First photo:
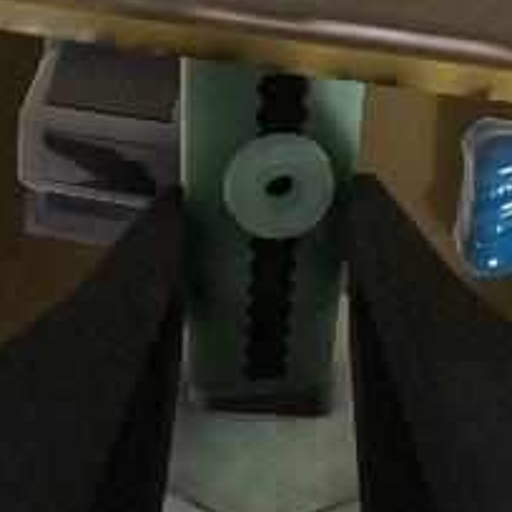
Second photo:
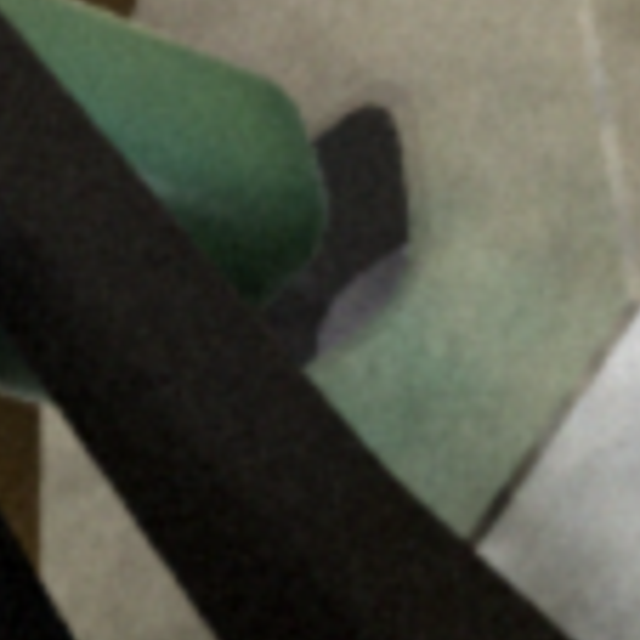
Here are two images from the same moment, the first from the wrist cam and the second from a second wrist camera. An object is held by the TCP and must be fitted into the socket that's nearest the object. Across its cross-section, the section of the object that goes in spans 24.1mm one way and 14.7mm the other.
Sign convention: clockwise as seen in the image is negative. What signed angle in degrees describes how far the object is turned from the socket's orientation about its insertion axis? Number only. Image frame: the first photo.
12

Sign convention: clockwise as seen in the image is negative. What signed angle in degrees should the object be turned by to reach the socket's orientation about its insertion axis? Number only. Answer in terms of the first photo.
-12

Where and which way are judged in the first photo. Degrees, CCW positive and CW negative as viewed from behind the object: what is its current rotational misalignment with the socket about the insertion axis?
12°

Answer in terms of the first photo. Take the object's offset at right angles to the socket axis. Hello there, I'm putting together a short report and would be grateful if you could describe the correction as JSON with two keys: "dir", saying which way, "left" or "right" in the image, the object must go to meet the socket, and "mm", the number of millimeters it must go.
{"dir": "right", "mm": 1.7}

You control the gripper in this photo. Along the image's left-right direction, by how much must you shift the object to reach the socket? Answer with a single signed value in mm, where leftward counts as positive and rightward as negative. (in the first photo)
-1.7 mm

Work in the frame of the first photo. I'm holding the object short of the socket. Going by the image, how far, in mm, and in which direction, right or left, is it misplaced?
1.7 mm, left
